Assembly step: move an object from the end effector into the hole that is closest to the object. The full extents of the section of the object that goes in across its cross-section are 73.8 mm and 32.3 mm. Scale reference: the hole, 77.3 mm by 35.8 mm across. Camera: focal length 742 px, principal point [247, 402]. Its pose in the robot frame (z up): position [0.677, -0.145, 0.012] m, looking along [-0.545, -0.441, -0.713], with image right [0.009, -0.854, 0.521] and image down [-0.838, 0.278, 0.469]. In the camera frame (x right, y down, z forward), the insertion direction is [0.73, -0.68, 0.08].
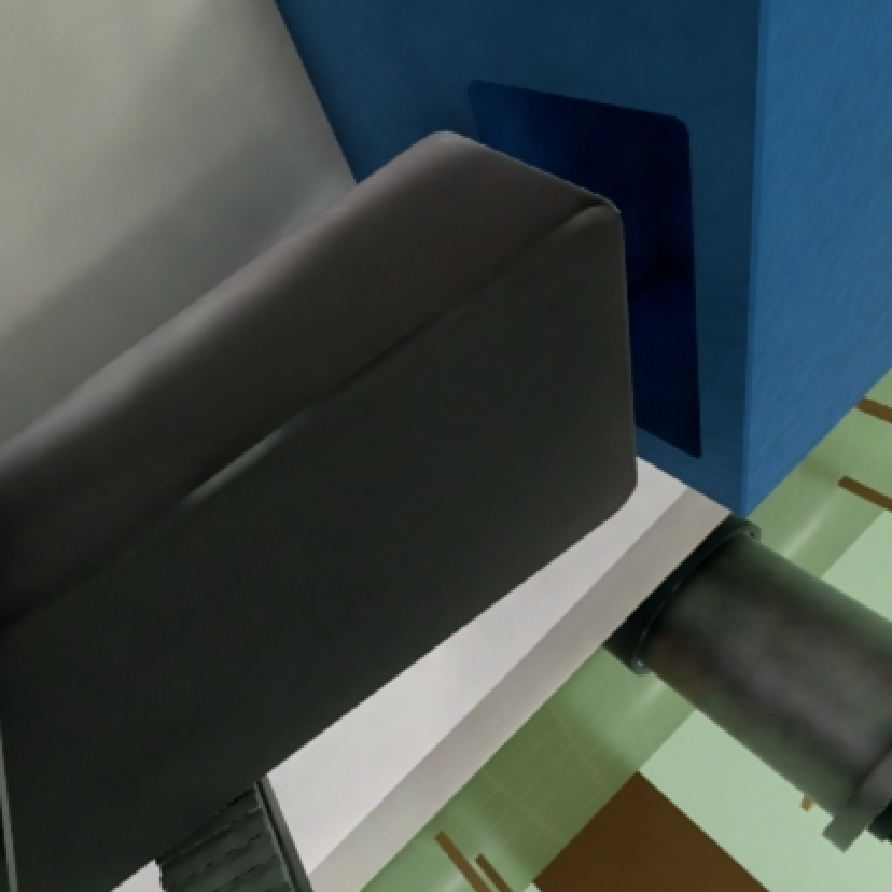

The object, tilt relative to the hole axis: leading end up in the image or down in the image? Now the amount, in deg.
8° down
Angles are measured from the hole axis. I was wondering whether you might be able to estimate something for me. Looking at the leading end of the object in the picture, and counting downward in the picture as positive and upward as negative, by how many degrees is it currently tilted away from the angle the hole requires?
+8°
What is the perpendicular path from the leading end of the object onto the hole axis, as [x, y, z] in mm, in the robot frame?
[0.1, 0.1, -0.2]
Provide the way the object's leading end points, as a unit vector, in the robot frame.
[0.47, -0.87, 0.12]
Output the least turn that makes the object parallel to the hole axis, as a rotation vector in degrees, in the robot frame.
[6, 4, 4]
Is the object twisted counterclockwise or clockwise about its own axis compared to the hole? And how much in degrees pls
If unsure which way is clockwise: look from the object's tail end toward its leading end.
0°
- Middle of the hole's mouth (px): [595, 289]
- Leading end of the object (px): [560, 324]
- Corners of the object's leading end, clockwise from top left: [460, 124], [627, 196], [643, 488], [523, 395]
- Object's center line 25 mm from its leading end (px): [440, 411]
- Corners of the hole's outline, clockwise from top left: [460, 71], [688, 119], [701, 462], [546, 376]
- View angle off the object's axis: 66°
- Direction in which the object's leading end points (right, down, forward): [0.81, -0.58, 0.04]
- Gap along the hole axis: 8.5 mm
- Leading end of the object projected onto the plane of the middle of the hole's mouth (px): [596, 289]
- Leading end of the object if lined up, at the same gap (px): [560, 323]
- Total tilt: 8°
